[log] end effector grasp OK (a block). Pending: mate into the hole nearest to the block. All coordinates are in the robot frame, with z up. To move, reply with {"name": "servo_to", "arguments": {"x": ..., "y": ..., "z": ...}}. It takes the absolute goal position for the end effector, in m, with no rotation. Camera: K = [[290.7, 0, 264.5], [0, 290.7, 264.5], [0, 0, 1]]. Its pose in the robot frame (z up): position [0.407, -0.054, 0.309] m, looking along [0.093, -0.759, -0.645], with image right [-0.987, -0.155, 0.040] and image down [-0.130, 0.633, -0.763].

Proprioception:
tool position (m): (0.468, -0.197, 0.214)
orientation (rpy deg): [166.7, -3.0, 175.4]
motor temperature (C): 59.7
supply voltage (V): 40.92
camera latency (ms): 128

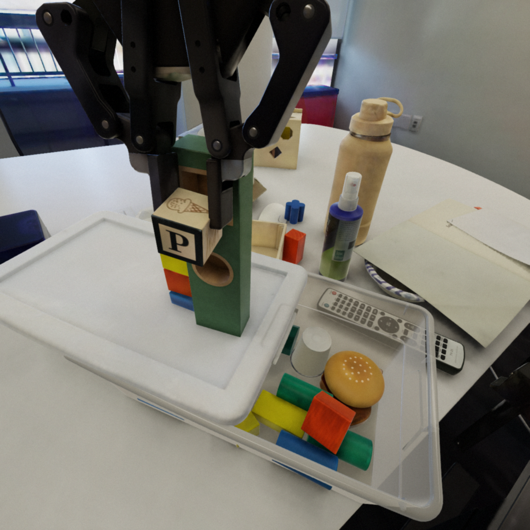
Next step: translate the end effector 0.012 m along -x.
{"name": "servo_to", "arguments": {"x": 0.456, "y": -0.197, "z": 0.214}}
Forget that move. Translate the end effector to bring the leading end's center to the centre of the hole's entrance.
{"name": "servo_to", "arguments": {"x": 0.469, "y": -0.211, "z": 0.218}}
